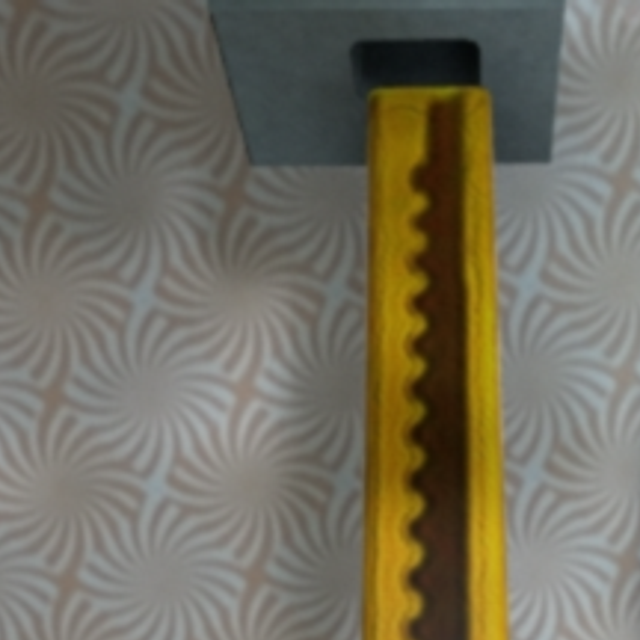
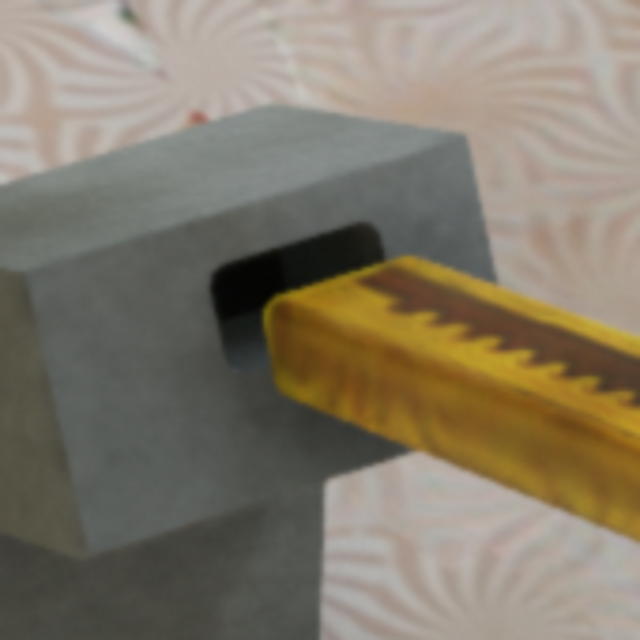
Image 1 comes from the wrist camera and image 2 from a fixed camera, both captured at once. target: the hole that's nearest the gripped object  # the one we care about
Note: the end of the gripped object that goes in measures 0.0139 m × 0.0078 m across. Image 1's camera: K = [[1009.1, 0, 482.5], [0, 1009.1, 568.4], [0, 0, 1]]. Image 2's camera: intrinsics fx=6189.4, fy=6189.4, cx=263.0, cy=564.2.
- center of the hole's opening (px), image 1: (416, 72)
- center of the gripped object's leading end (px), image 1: (430, 107)
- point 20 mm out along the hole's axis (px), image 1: (415, 209)
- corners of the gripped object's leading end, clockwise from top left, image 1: (366, 81), (491, 80), (490, 130), (373, 132)
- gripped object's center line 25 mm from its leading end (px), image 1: (432, 295)
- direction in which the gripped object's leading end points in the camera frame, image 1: [-0.02, -0.95, 0.31]
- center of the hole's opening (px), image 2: (303, 297)
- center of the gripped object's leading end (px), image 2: (344, 323)
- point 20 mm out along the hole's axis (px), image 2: (422, 324)
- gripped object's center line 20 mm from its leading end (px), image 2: (471, 372)
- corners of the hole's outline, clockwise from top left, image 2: (205, 269), (376, 216), (399, 325), (229, 379)
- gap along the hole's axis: 3.0 mm
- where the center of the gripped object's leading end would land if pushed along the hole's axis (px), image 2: (326, 319)
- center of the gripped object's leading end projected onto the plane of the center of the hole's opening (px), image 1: (430, 87)
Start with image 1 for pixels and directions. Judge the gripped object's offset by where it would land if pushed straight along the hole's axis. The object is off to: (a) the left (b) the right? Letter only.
b
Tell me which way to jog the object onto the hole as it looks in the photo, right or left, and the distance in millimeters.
Left, 1.6 millimeters
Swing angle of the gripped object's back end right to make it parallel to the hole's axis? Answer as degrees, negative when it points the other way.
-0.6
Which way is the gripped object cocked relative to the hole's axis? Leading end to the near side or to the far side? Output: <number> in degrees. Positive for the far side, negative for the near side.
-4.8
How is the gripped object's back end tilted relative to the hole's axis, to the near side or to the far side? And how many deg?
4.8° to the far side
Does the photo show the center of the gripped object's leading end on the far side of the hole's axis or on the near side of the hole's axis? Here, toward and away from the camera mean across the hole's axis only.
far side
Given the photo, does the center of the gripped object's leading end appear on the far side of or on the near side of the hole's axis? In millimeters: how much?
2.0 mm to the far side
